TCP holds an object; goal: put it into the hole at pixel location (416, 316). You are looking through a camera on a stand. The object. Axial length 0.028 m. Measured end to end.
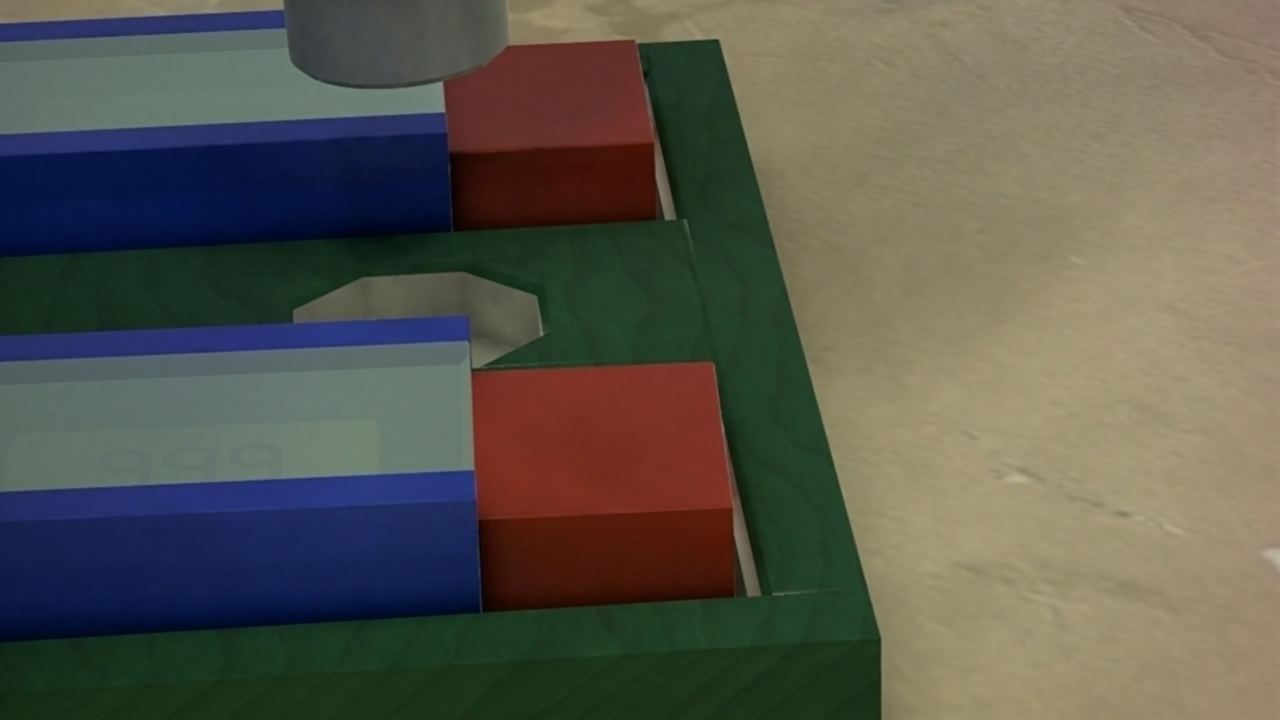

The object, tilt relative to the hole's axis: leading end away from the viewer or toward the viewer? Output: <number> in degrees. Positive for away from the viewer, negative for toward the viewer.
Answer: -1
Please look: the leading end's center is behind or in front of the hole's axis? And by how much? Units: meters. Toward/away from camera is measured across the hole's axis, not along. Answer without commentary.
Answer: Behind, 0.0110 m
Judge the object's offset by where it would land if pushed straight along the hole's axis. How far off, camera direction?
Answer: 11.0 mm too far from the camera.
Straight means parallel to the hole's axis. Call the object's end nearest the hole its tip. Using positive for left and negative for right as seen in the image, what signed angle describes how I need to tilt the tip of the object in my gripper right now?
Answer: 3°
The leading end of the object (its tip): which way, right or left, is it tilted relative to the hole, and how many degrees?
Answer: Right, 3°
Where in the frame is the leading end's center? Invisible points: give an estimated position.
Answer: (400, 52)
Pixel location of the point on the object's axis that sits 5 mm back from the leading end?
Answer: (396, 12)
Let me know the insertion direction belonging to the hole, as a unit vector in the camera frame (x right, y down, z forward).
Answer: [0.03, 0.91, 0.42]
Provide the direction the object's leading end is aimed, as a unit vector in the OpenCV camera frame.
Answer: [0.08, 0.91, 0.41]
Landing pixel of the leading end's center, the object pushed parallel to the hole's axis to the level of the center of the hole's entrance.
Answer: (412, 279)
